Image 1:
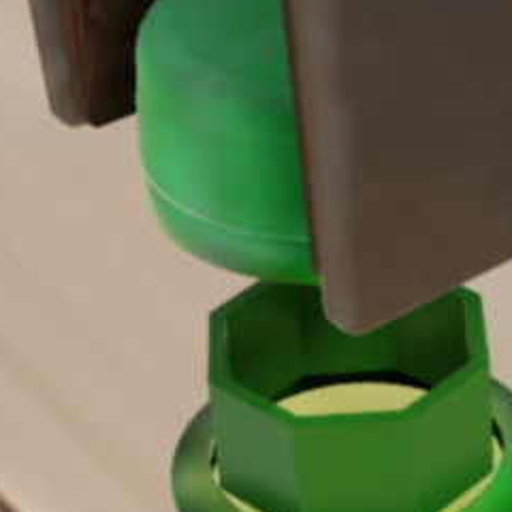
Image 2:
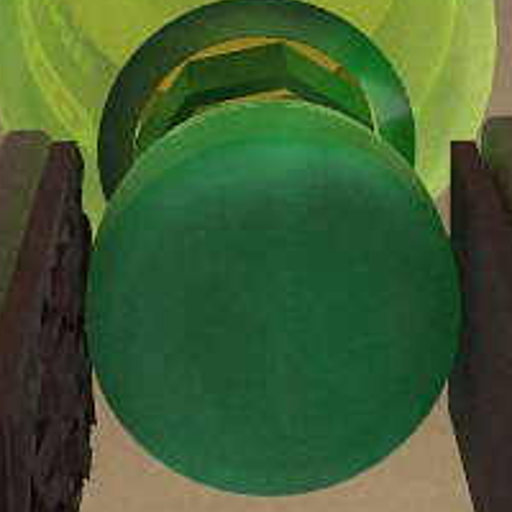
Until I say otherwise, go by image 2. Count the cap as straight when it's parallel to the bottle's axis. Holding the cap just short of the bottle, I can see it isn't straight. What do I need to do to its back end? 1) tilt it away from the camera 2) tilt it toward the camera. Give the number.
1
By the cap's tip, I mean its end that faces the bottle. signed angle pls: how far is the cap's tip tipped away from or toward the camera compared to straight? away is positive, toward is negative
+4.3°
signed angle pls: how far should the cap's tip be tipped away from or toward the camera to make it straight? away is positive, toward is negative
-4.3°
